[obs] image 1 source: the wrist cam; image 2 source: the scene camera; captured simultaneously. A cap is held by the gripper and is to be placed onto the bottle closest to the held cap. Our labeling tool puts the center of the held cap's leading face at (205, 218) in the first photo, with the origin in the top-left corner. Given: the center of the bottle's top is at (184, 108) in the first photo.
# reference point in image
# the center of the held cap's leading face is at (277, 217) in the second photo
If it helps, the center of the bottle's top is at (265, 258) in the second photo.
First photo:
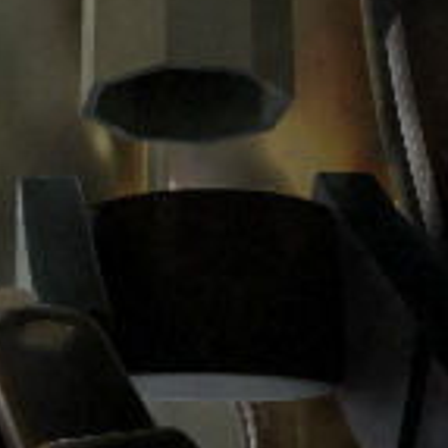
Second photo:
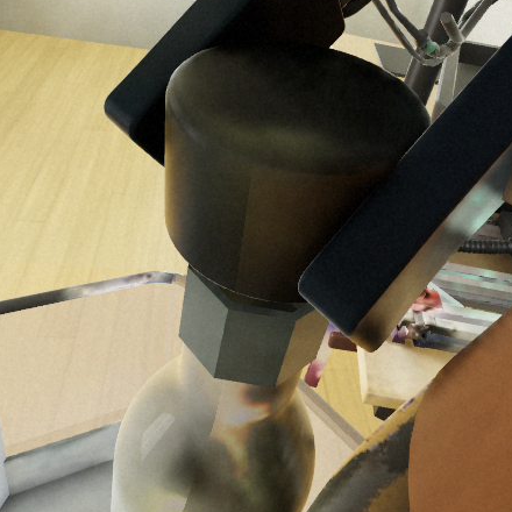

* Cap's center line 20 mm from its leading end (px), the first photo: (209, 389)
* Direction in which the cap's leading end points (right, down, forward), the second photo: [-0.13, 0.77, 0.63]
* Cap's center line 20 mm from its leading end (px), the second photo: (303, 89)
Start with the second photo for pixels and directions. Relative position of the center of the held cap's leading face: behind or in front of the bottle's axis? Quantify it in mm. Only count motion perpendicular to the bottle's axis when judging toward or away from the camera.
In front, 5.0 mm
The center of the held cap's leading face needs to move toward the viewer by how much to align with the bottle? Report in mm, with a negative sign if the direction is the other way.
-5.0
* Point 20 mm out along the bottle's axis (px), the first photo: (186, 270)
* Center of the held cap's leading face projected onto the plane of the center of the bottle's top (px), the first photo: (203, 122)
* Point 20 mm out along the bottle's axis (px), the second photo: (292, 153)
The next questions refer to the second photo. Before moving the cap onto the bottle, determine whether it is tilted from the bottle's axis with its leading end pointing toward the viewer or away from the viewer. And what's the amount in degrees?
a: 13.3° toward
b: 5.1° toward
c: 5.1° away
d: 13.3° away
c
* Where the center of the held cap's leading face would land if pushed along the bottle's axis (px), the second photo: (261, 279)
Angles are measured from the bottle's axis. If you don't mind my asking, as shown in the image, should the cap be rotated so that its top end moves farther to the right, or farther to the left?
Its top end should move 2.1° farther to the right.
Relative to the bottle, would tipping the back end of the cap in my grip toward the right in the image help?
Yes
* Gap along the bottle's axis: 12.3 mm
